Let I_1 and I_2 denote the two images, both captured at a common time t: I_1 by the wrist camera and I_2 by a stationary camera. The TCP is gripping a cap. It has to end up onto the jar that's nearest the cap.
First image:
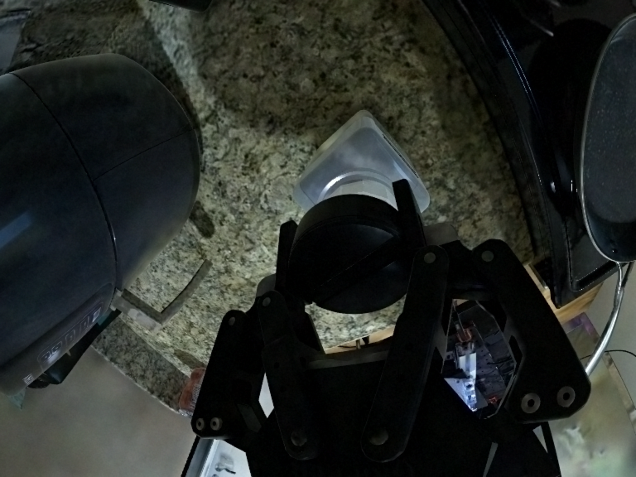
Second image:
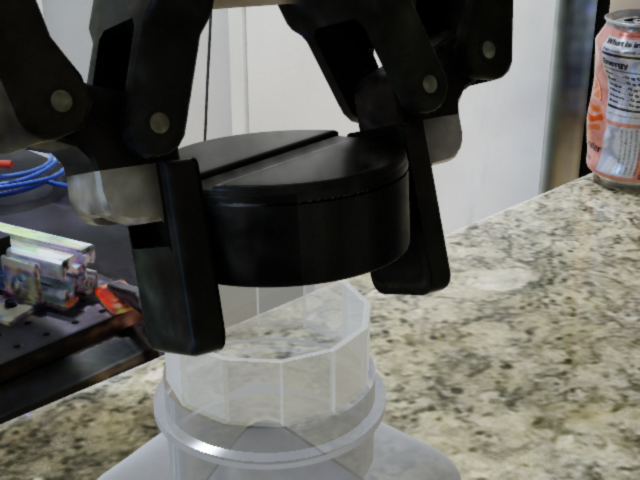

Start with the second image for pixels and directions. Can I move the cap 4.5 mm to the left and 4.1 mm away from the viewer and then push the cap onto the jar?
Not yet. Swing the cap's rear end 2 deg to the right and 6 deg toward the viewer, pivoting on its leading end. Then make that move, and slide it straight on.
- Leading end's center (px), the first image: (353, 244)
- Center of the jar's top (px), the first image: (361, 234)
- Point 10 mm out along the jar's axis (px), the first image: (361, 244)
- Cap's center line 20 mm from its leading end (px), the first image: (352, 275)
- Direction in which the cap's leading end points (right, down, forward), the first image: [0.10, -0.61, 0.78]
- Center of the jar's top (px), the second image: (267, 310)
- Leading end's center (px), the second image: (286, 246)
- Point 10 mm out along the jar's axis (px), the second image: (266, 270)
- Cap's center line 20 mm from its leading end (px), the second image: (281, 156)
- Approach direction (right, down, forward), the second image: [0.00, 0.92, 0.40]
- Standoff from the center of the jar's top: 17.5 mm
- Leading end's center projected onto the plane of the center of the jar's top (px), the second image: (287, 318)
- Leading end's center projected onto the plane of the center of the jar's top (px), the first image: (354, 225)
